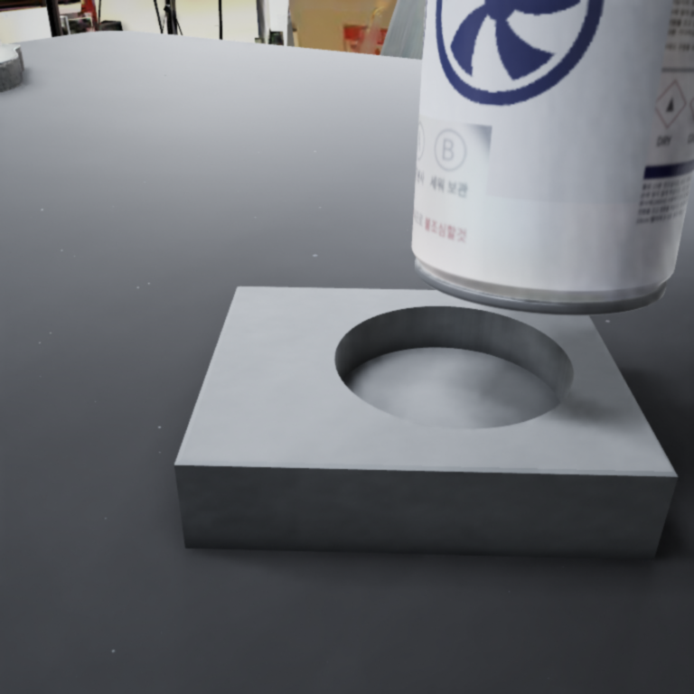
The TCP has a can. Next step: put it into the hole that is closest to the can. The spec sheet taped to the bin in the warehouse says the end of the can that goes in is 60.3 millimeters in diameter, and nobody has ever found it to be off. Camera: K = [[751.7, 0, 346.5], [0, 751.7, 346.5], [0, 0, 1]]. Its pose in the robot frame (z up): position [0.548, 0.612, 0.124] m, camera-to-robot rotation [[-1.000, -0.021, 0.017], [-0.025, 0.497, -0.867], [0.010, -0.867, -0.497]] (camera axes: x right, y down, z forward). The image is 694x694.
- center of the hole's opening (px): x=452, y=359
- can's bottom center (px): x=535, y=276
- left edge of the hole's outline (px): x=337, y=345
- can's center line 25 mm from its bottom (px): x=548, y=170
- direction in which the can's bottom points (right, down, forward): [-0.02, 0.93, 0.37]
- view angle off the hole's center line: 60 deg
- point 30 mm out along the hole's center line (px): x=462, y=251
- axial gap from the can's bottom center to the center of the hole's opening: 24.8 mm
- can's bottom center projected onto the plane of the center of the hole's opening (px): x=522, y=364
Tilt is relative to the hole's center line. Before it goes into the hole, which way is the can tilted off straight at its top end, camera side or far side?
Far side
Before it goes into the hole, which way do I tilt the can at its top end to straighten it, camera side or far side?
Camera side
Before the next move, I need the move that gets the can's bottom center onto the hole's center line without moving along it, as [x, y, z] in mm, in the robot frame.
[17.9, -1.9, 0.0]
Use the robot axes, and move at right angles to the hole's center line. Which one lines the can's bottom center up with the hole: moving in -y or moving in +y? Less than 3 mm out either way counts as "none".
none
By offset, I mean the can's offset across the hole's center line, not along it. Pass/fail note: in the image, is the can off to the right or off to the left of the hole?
Off to the right
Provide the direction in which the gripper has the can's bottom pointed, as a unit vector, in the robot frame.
[0.01, 0.14, -0.99]
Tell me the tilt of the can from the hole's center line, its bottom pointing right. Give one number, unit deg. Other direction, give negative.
1
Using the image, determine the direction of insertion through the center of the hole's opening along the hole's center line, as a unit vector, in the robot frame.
[0.00, 0.00, -1.00]
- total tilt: 8 deg
